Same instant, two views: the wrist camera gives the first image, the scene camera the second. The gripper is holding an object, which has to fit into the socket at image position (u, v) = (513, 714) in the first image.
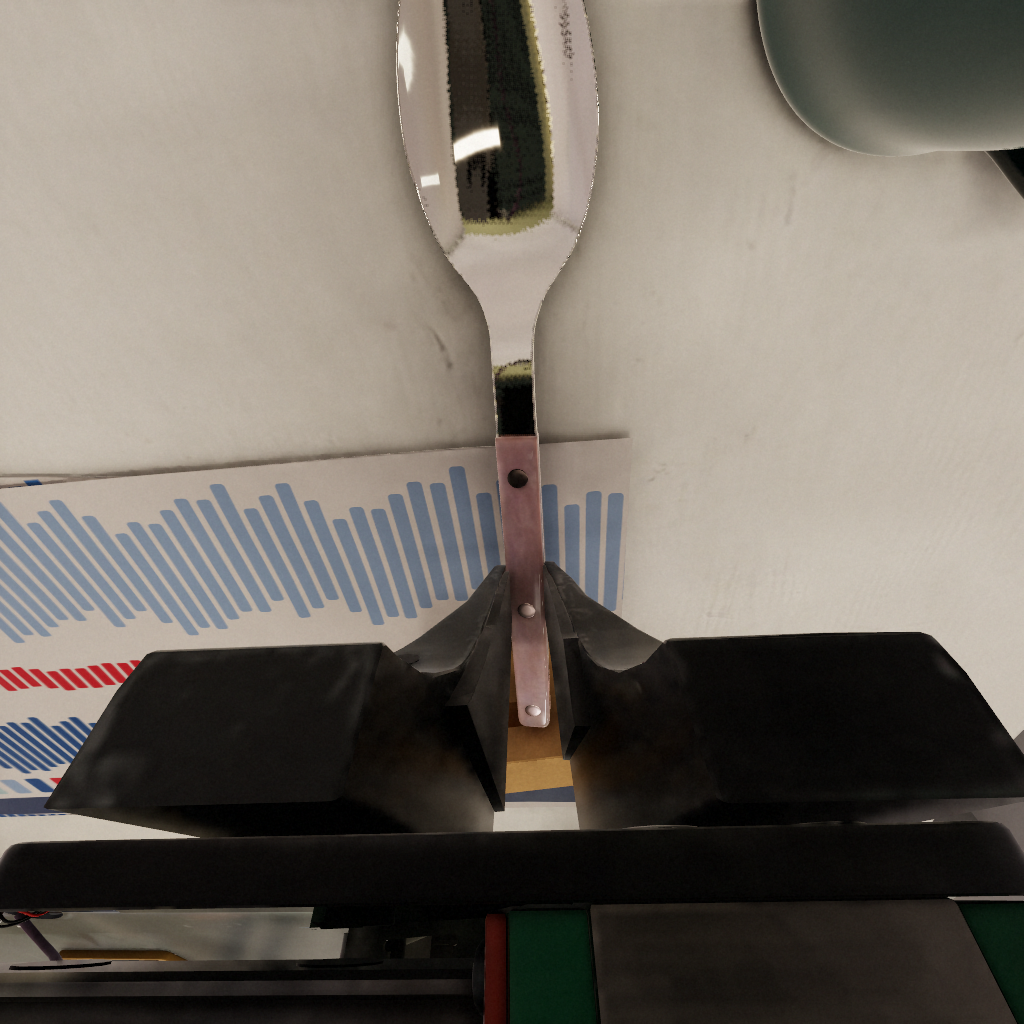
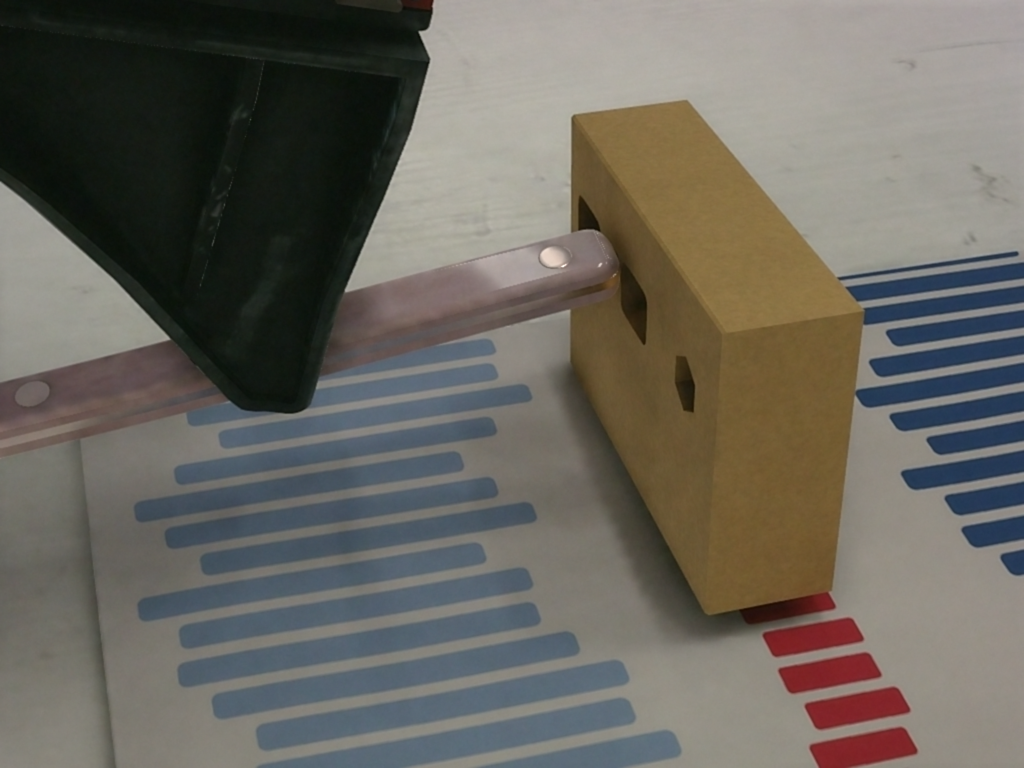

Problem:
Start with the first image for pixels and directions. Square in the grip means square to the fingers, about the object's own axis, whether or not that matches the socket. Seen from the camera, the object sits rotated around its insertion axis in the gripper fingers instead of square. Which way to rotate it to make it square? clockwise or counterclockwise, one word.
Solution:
counterclockwise
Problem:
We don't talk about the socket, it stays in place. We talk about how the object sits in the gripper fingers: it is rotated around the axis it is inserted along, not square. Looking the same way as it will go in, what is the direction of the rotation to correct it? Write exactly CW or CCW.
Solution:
CCW
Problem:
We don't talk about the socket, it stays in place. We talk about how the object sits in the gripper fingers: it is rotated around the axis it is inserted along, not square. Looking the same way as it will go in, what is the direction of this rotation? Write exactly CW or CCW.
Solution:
CW
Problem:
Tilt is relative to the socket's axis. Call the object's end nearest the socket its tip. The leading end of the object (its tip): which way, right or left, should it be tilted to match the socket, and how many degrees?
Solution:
Right, 2°
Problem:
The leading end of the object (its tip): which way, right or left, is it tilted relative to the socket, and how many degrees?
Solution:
Left, 2°
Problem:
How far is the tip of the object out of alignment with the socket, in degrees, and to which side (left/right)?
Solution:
2 degrees, left
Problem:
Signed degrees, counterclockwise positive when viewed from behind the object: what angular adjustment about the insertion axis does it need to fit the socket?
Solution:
+11
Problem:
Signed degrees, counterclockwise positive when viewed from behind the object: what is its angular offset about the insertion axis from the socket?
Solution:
-11
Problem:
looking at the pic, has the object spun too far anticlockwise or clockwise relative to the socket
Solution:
clockwise
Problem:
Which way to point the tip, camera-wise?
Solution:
Away from the camera.
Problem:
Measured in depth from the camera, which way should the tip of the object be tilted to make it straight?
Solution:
Away from the camera
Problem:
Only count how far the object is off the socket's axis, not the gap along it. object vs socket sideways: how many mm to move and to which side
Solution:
8.1 mm, left
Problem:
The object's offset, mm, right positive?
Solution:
8.1 mm
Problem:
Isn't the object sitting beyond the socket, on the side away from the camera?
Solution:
No
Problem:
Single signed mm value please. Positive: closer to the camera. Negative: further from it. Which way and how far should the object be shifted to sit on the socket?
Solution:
-4.6
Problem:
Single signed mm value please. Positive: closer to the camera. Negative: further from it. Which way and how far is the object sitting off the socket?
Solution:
4.6
